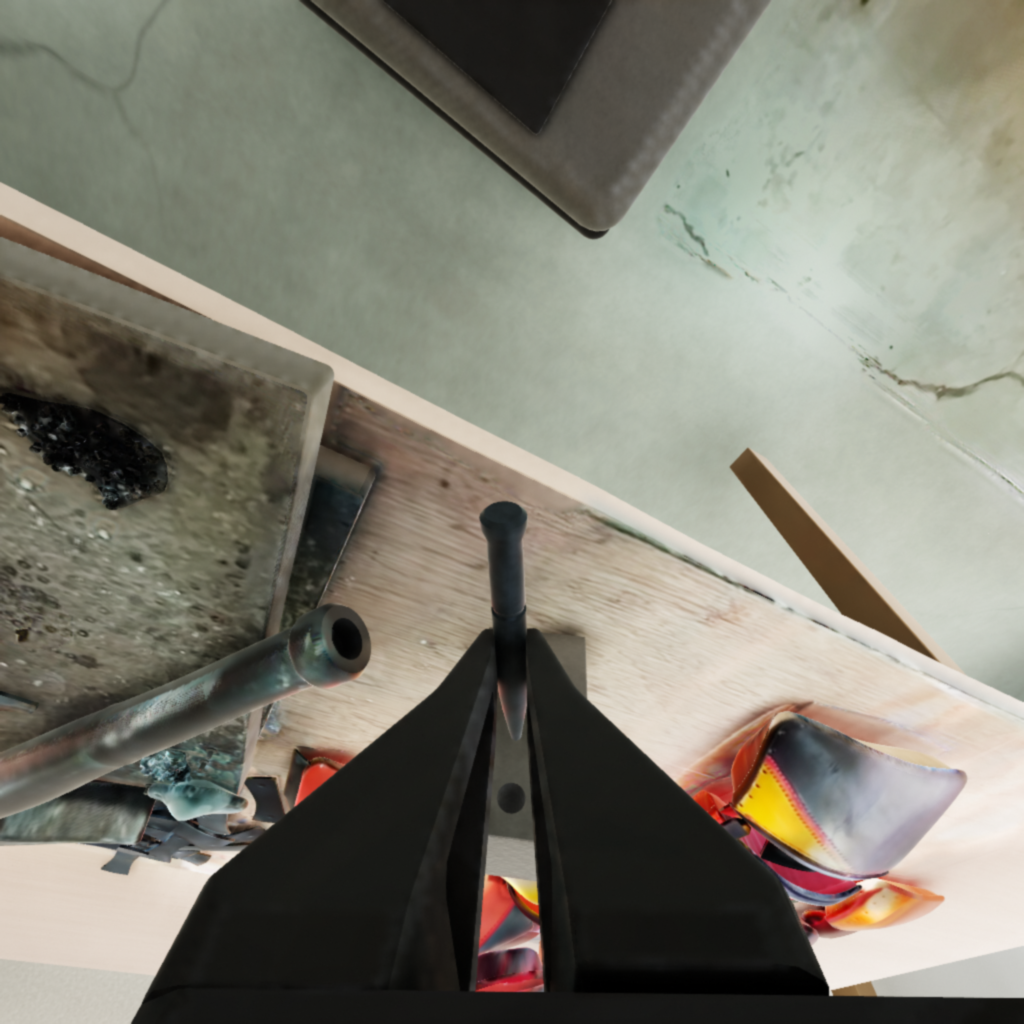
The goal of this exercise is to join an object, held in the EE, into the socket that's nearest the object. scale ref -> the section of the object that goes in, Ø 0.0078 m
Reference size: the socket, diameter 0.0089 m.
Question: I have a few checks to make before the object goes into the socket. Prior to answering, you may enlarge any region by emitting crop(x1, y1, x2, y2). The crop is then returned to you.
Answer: crop(410, 680, 590, 860)
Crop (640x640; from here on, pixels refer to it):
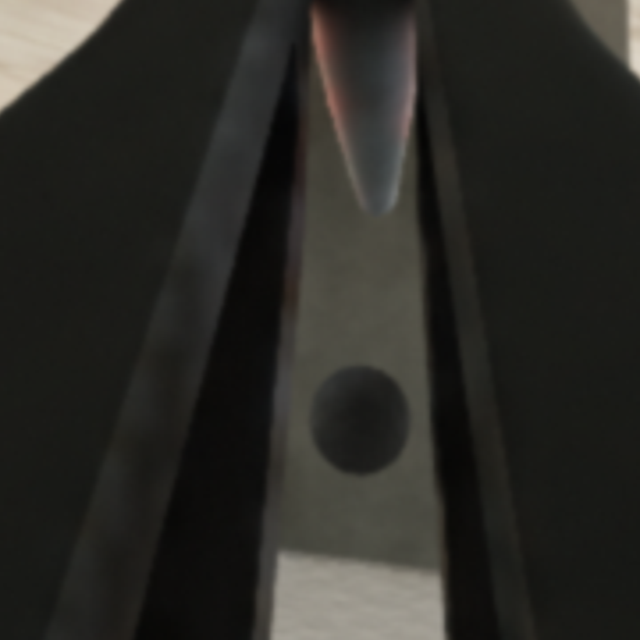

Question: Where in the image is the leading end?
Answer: (377, 197)

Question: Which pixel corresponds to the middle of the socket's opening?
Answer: (360, 419)

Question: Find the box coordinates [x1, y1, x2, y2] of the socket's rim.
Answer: [309, 365, 410, 475]

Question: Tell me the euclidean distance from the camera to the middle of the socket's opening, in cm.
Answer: 17.2 cm

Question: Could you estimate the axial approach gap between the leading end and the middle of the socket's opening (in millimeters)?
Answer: 29

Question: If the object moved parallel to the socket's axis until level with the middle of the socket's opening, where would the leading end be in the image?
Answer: (364, 372)

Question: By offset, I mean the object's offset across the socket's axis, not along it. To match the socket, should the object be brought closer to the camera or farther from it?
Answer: Closer

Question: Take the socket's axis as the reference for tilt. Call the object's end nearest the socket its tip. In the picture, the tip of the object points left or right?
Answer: right
